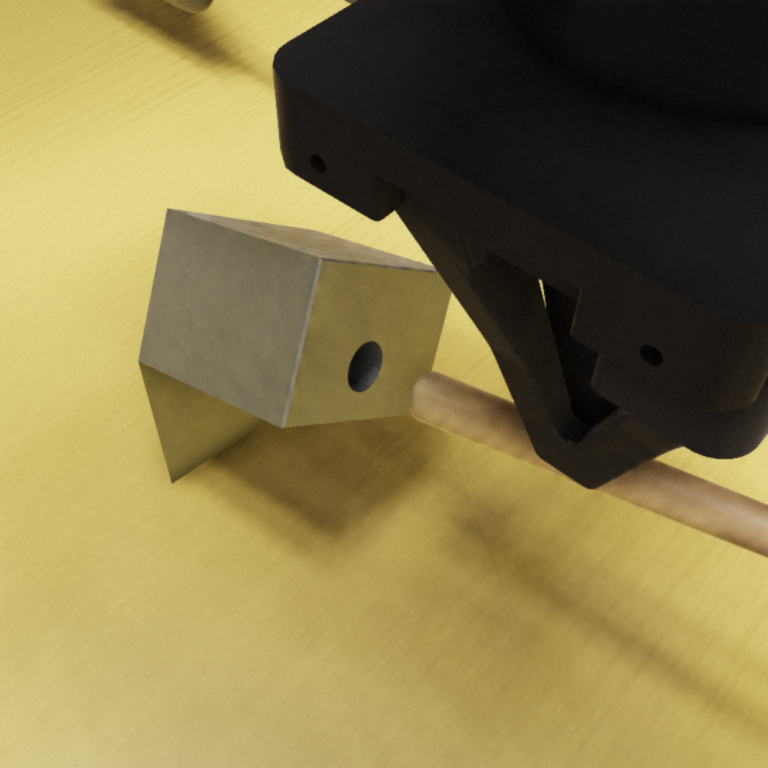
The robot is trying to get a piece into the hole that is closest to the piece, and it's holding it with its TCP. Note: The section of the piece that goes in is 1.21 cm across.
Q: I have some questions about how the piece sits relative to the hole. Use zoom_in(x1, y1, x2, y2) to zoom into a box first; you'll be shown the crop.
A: zoom_in(350, 290, 580, 520)
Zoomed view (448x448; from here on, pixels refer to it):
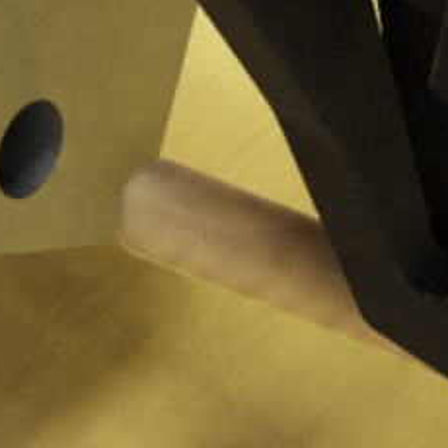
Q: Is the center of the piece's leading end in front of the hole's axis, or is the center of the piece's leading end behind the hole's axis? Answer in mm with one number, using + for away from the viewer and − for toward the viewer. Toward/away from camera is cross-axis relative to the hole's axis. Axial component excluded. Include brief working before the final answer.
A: Leading end at x=138, y=201, hole at x=30, y=149
Gap along the axis ≈ 14.1 mm
Pushed straight in, it lands at x=47, y=165
Its miss has a component of 21.9 px away from the viewer
Scale that way ≈ 4.58 px/mm
Offset = 21.9 / 4.58 = 4.8 mm
Answer: 4.8
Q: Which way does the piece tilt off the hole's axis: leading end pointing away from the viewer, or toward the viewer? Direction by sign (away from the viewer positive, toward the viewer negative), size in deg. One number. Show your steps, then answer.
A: Leading end at x=138, y=201
20 mm back along its center line: x=276, y=257
If it were straight, that would be at x=278, y=256
The difference has a component of 0.8 px toward the viewer
At about 3.94 px/mm, that's 0.8 / 3.94 = 0.2 mm
Its rear end leans asin(0.2 / 20) = 1° that way, so its leading end points away from the viewer
Answer: 1
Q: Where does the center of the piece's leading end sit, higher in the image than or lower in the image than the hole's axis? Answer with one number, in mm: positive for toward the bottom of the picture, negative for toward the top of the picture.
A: 0.9
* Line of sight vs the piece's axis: 58 degrees
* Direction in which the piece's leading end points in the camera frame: [-0.77, -0.32, 0.56]
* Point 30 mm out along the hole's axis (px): x=233, y=230
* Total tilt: 1 degree
